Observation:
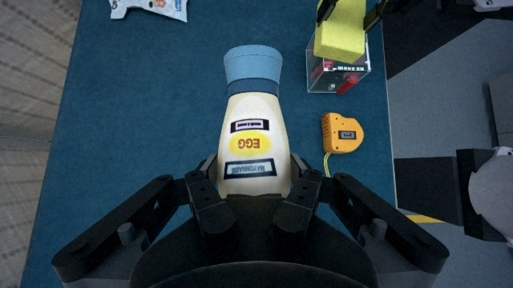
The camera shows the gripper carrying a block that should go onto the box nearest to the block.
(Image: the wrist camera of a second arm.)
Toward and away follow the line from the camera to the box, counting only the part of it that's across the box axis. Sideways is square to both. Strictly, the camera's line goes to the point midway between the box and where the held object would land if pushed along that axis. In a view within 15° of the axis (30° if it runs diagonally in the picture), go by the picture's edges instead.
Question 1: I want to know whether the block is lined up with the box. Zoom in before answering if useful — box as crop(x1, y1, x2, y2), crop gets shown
crop(280, 0, 410, 130)
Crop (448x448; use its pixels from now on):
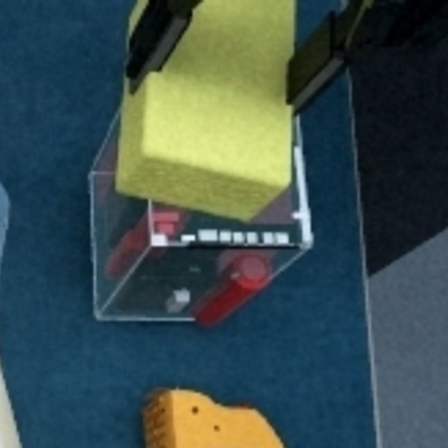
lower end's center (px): [187, 120]
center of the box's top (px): [225, 152]
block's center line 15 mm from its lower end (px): [207, 93]
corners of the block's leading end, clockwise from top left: [128, 20], [254, 52], [247, 223], [113, 194]
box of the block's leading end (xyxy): [113, 20, 254, 223]
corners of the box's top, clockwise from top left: [140, 57], [295, 61], [314, 251], [151, 248]
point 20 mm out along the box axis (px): [251, 118]
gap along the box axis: 4.4 mm
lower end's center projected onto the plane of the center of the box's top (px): [182, 127]
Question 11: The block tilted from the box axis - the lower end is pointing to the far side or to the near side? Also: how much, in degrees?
3° to the near side
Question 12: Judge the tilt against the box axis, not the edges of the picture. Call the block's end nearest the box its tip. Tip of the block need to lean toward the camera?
No
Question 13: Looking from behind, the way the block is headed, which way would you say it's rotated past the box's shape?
Clockwise.
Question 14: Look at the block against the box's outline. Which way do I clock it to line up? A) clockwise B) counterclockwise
B
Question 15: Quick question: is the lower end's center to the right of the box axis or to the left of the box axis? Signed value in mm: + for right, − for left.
-24.6
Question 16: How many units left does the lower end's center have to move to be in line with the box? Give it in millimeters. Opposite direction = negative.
-24.6
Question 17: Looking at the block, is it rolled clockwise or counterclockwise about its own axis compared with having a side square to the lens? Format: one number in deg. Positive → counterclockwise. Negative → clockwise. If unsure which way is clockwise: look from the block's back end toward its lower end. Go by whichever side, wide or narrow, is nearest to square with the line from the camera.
29
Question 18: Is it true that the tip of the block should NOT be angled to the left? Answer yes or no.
yes
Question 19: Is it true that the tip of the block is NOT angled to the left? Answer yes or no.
no
